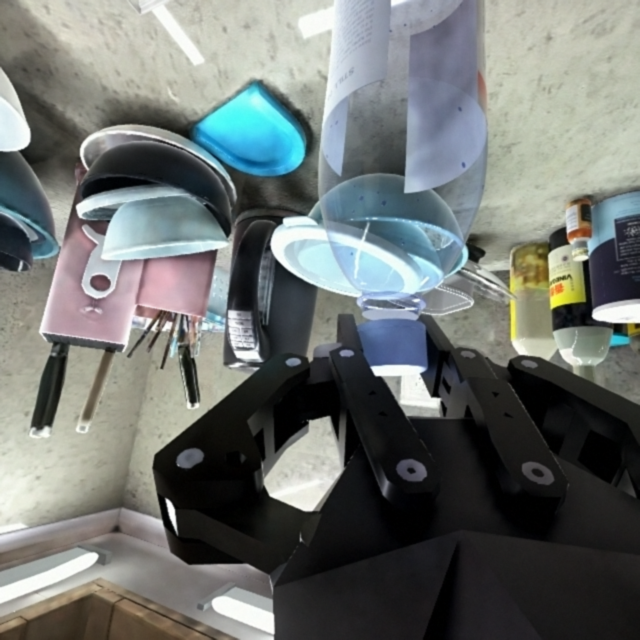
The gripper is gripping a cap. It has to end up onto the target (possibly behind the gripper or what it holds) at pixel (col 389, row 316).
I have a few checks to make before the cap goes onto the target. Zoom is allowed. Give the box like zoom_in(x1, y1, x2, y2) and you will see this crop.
zoom_in(340, 280, 440, 380)
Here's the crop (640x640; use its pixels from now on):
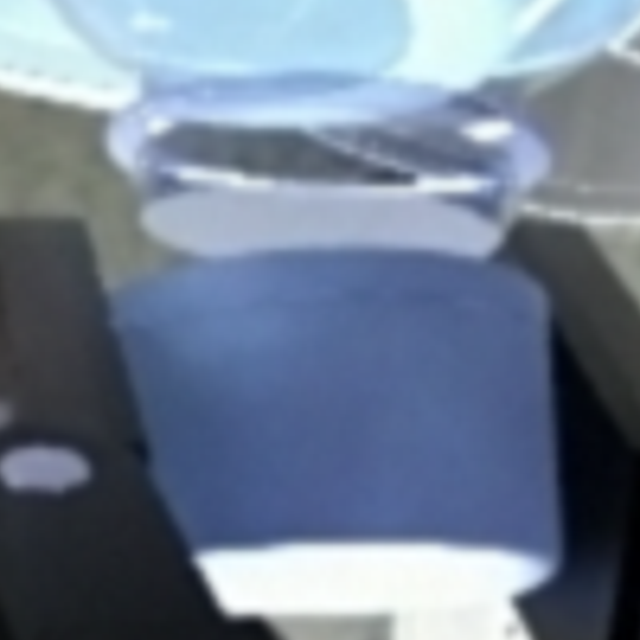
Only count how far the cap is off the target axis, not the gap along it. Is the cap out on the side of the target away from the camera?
No
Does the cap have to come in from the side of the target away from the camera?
No
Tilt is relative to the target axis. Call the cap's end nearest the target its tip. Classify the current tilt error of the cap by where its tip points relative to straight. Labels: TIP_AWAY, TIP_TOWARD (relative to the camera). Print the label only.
TIP_AWAY
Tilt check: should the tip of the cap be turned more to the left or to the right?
right
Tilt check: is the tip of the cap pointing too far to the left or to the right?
left
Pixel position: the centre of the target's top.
[318, 231]
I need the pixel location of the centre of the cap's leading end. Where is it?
[315, 310]
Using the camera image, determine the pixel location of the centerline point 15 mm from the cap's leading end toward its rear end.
[327, 529]
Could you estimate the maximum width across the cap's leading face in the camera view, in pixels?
453 px
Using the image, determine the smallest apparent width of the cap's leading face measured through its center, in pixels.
120 px
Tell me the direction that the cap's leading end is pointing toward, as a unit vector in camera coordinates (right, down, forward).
[0.00, -0.96, 0.29]
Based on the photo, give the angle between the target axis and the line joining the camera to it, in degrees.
75°
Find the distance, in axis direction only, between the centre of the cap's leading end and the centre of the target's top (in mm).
6.4 mm
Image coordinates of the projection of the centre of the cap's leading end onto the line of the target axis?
[313, 321]
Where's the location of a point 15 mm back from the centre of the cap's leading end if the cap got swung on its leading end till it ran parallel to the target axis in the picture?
[302, 530]
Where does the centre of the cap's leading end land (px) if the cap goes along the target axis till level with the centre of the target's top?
[320, 218]
